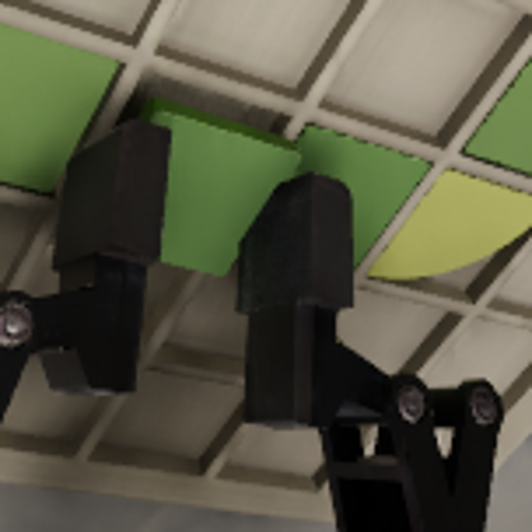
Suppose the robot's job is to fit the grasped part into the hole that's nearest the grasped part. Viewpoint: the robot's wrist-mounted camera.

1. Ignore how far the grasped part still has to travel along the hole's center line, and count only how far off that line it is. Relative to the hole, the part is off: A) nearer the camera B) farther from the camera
B
